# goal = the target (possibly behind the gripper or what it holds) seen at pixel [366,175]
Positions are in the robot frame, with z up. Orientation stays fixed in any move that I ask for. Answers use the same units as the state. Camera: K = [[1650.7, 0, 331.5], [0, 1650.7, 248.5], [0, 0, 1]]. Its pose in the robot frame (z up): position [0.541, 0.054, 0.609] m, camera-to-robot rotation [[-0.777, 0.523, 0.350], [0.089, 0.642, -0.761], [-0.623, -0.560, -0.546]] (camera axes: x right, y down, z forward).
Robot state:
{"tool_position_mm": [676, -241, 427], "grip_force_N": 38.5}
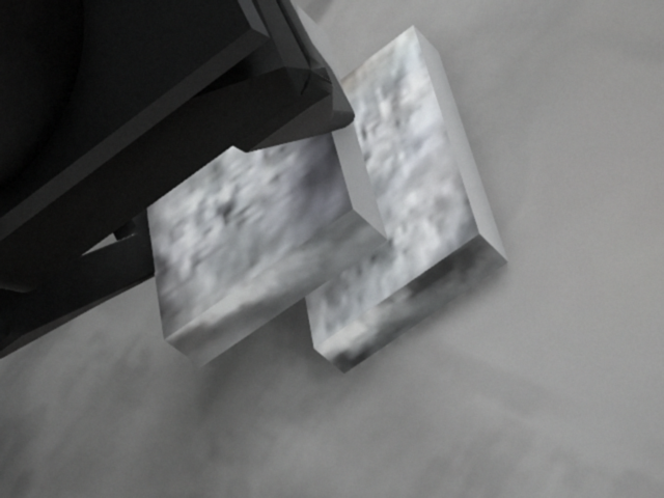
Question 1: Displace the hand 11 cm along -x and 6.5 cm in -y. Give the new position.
[566, -306, 427]
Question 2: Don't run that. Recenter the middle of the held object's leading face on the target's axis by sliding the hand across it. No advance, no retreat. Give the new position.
[654, -235, 427]
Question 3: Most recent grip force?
38.5 N
